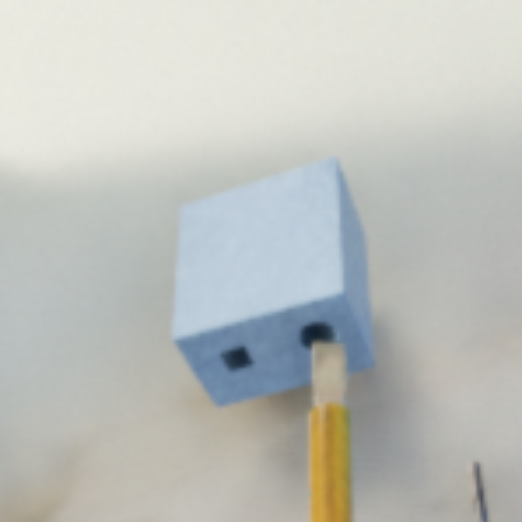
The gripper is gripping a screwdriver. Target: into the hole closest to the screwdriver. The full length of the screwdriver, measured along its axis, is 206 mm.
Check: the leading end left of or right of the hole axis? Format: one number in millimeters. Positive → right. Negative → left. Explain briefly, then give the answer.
Leading end at (329, 343), hole at (318, 337)
Gap along the axis ≈ 4.9 mm
Pushed straight in, it lands at (328, 324)
Its miss has a component of 9.8 px right
Scale that way ≈ 5.22 px/mm
Offset = 9.8 / 5.22 = 1.9 mm
=> 1.9
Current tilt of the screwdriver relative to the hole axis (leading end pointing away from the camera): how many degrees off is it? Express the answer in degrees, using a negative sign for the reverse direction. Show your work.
If it were straight, the screwdriver would be seen about 45° from end-on
It's seen about 54° from end-on
Its rear end leans 54 - 45 = 9° away from the camera, so its leading end points towards the camera
=> -9
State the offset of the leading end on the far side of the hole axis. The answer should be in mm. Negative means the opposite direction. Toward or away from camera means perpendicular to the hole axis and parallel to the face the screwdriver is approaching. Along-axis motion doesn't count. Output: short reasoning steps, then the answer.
Leading end at (329, 343), hole at (318, 337)
Gap along the axis ≈ 4.9 mm
Pushed straight in, it lands at (328, 324)
Its miss has a component of 12.4 px towards the camera
Scale that way ≈ 3.89 px/mm
Offset = 12.4 / 3.89 = 3.2 mm
=> -3.2
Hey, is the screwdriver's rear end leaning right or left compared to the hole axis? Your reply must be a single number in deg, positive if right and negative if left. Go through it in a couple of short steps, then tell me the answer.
Leading end at (329, 343)
30 mm back along its center line: (335, 486)
If it were straight, that would be at (334, 470)
The difference has a component of 0.6 px right
At about 5.7 px/mm, that's 0.6 / 5.7 = 0.1 mm
Its rear end leans asin(0.1 / 30) = 0° that way
=> 0
